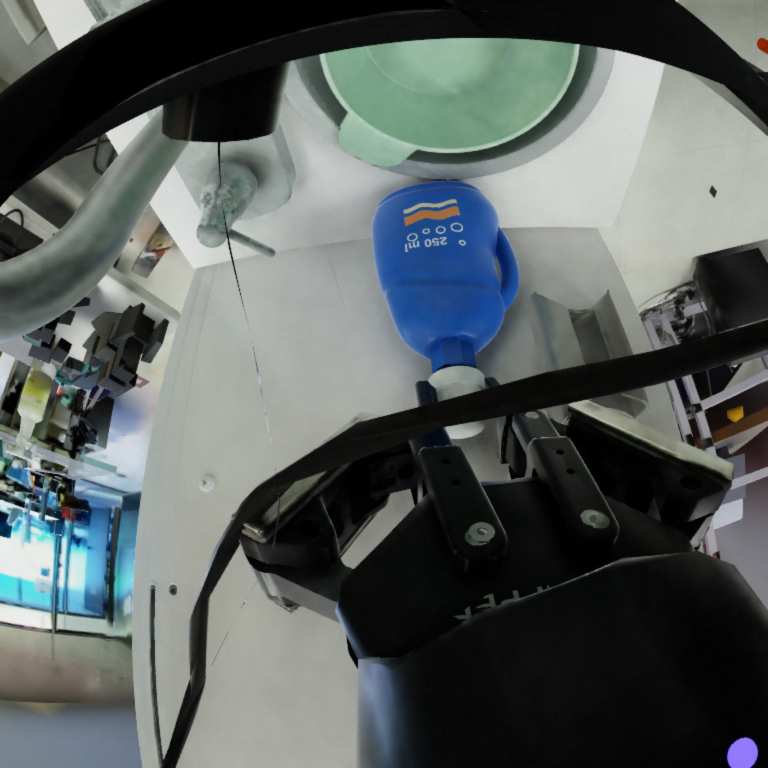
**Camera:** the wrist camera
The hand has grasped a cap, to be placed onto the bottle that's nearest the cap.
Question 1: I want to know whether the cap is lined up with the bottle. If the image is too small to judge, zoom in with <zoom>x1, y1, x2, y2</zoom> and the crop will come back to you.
<zoom>390, 320, 520, 450</zoom>
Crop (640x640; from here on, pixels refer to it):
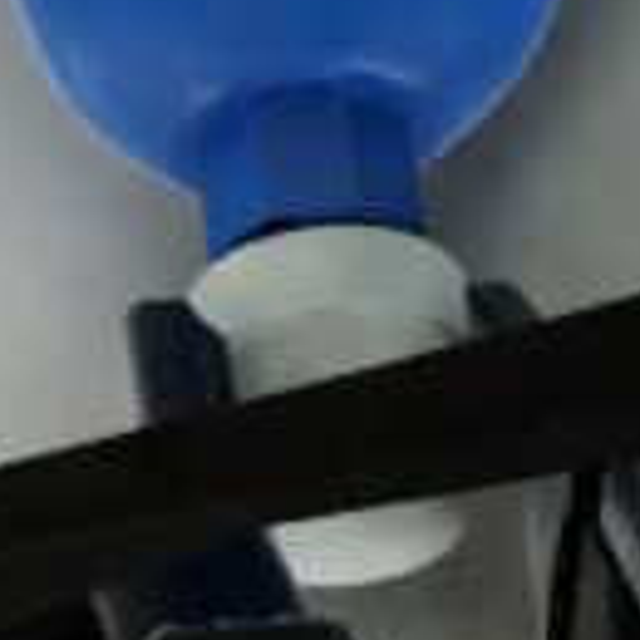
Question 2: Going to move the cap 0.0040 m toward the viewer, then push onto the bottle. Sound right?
No. Swing the cap's tail end 4 degrees away from the viewer, pivoting on its leading end. Then make that move, and push it straight on.
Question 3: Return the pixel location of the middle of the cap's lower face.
x=324, y=299
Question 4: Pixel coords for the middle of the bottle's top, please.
x=318, y=264
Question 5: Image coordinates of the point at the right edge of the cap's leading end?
x=466, y=279
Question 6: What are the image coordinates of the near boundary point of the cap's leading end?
x=314, y=222
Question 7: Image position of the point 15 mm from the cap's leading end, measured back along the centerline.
x=345, y=451
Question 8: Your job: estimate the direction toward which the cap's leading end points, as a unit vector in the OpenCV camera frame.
[-0.03, -0.86, 0.51]
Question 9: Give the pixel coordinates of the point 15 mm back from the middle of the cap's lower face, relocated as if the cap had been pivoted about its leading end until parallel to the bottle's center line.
x=344, y=456
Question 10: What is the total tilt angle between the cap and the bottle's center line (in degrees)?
4 degrees
